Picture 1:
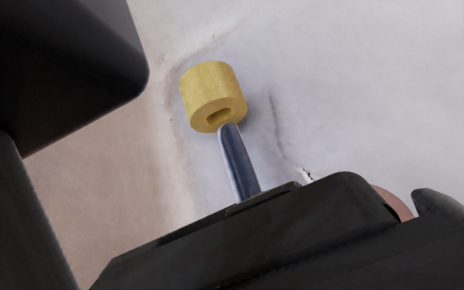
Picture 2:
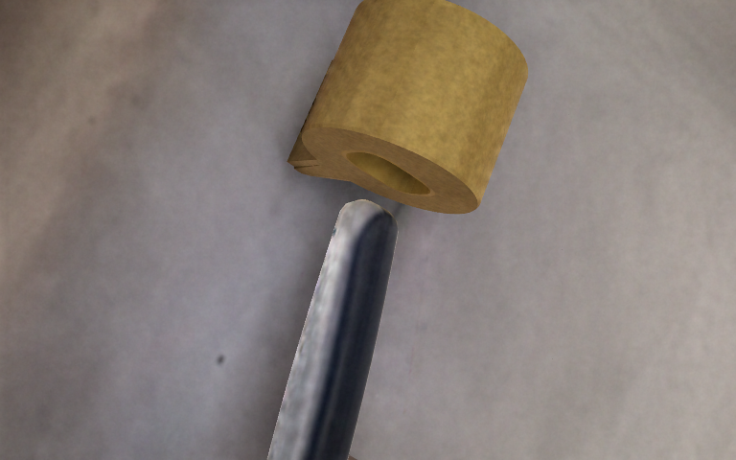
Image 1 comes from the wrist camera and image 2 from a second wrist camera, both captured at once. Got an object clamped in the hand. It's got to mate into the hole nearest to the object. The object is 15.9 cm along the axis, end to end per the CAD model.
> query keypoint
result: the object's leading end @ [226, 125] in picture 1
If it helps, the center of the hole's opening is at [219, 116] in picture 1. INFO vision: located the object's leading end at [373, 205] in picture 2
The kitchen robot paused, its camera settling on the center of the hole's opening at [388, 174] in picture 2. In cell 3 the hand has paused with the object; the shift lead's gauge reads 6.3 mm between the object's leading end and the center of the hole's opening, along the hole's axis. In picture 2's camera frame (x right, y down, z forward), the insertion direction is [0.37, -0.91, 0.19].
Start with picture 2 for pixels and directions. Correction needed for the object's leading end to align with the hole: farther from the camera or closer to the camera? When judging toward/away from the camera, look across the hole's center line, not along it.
Closer

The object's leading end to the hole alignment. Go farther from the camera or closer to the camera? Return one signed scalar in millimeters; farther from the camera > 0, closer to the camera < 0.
-3.1

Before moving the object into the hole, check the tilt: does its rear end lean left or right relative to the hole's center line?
Right

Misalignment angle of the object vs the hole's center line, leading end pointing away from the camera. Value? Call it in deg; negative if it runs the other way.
+9
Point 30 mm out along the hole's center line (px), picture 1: [234, 159]
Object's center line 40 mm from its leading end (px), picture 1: [244, 180]
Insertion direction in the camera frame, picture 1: [-0.31, -0.85, 0.43]
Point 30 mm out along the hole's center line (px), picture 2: [329, 318]
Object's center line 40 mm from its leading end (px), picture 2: [319, 408]
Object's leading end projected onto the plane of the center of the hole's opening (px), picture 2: [385, 177]
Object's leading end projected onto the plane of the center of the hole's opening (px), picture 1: [223, 117]

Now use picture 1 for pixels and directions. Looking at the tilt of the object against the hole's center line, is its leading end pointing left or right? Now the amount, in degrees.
Right, 1 deg

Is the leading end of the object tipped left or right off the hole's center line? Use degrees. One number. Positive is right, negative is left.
+1
